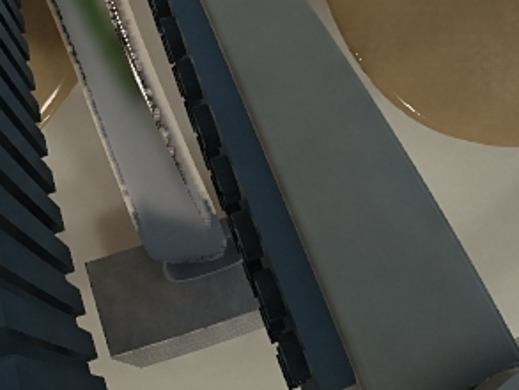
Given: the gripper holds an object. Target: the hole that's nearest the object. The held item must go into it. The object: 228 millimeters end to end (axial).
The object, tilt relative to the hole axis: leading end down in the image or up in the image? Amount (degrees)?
down, 7 degrees

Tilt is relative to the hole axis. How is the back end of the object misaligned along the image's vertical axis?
Tilted up

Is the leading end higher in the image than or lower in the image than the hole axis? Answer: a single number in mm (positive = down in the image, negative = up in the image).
-0.3

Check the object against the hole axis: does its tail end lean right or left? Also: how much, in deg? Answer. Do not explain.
left, 3 degrees

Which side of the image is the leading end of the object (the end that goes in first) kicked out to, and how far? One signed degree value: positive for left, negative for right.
-3°
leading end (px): [191, 257]
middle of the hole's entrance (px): [206, 259]
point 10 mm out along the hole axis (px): [203, 248]

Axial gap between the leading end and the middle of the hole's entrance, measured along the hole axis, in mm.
Hard to tell from nearly end-on: about 0 to 13 mm. A side view would help.
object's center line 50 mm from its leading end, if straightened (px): [163, 187]
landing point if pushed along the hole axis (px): [191, 257]
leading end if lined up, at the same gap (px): [206, 258]
